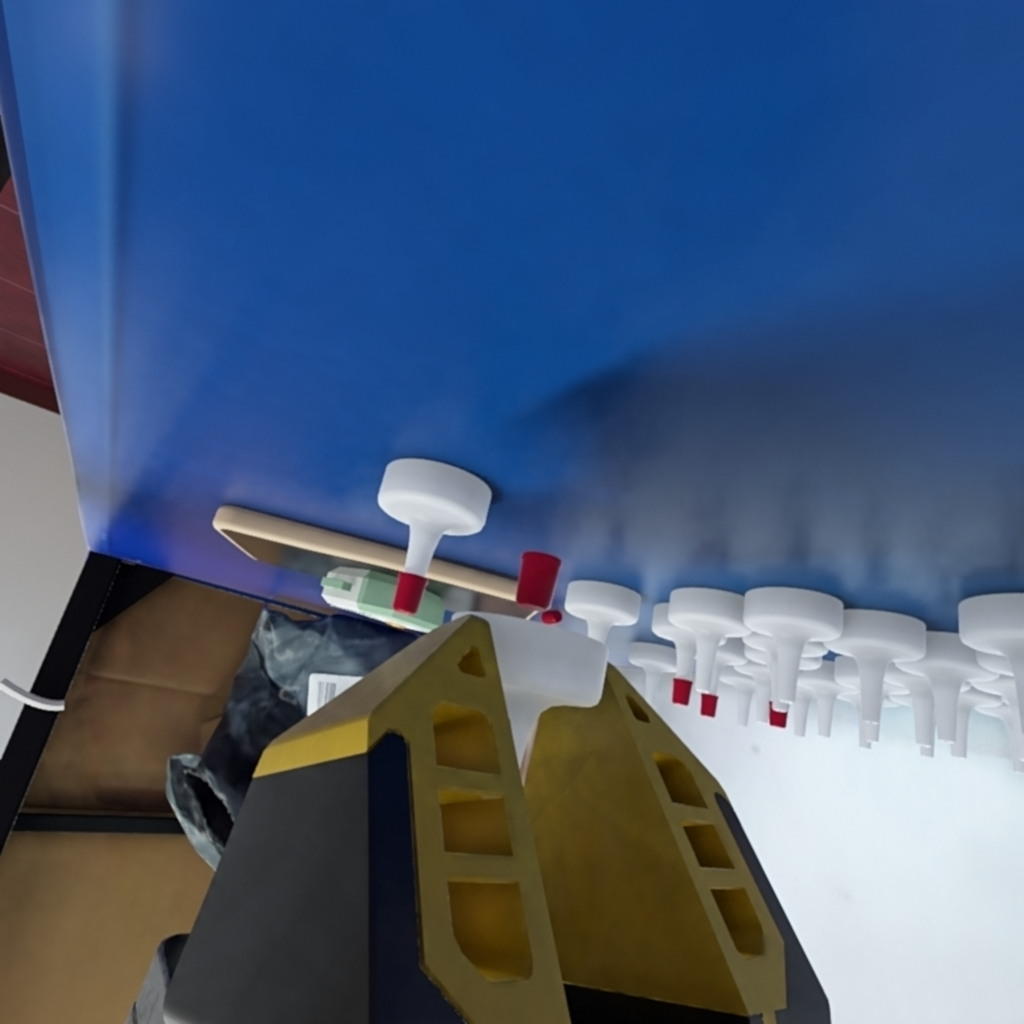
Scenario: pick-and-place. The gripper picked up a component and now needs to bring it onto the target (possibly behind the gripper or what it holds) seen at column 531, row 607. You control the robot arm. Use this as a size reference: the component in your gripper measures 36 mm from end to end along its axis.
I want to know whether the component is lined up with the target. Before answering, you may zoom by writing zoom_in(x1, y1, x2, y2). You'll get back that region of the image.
zoom_in(410, 520, 640, 750)
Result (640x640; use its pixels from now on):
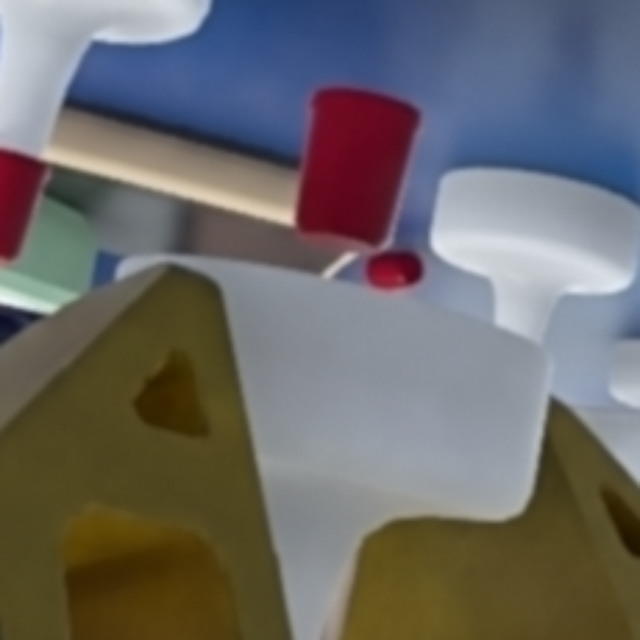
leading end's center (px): x=334, y=314
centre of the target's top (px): x=339, y=244
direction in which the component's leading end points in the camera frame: [0.22, -0.92, 0.32]
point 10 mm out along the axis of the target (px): x=311, y=383
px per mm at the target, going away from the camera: 2.5

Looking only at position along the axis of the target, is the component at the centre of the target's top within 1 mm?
no
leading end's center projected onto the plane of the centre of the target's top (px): x=346, y=254

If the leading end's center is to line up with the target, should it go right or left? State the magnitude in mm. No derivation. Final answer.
left, 1 mm

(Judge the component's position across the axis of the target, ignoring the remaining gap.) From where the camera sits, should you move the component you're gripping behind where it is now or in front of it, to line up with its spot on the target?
In front
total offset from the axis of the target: 4 mm
